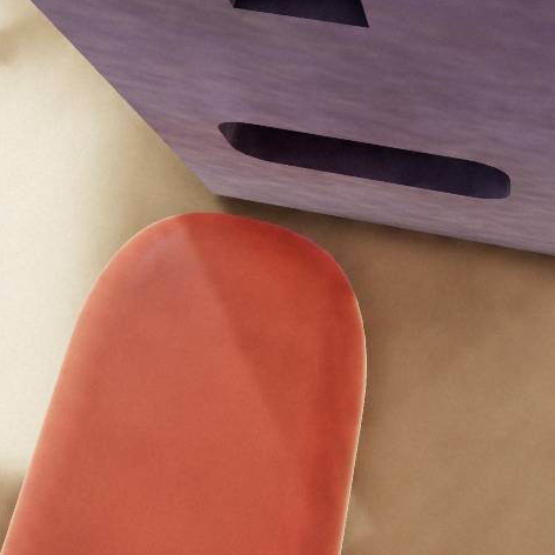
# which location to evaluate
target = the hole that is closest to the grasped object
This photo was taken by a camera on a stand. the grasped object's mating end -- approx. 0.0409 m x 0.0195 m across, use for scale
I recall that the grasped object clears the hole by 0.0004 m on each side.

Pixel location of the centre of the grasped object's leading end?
(251, 226)

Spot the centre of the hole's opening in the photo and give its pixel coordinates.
(364, 161)

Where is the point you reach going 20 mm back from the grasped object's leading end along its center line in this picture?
(216, 372)

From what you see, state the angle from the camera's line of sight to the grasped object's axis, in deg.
79.7

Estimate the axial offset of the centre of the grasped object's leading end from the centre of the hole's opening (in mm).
11.6

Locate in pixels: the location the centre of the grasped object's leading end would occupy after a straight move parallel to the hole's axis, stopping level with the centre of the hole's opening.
(270, 148)

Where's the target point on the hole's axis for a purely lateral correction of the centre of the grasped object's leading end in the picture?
(347, 242)

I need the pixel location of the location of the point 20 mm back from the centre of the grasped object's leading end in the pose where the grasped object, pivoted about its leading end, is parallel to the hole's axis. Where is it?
(216, 372)

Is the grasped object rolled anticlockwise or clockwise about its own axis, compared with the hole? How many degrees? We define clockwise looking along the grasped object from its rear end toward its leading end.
10.8° clockwise

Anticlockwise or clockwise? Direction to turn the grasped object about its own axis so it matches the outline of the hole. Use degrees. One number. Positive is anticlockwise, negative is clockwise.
+10.8

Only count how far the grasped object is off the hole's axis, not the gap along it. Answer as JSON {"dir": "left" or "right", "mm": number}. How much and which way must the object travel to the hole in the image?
{"dir": "right", "mm": 13.5}

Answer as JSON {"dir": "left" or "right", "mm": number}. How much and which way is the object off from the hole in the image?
{"dir": "left", "mm": 13.5}

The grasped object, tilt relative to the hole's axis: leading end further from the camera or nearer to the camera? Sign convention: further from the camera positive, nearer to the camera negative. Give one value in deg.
+0.5

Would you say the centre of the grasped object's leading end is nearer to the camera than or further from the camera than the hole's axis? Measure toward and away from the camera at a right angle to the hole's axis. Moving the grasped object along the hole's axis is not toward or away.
Further

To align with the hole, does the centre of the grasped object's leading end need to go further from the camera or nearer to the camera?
Nearer

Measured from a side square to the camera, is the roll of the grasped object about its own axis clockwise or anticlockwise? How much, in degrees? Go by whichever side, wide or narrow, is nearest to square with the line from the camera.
3.7° anticlockwise

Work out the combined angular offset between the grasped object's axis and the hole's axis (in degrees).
0.5
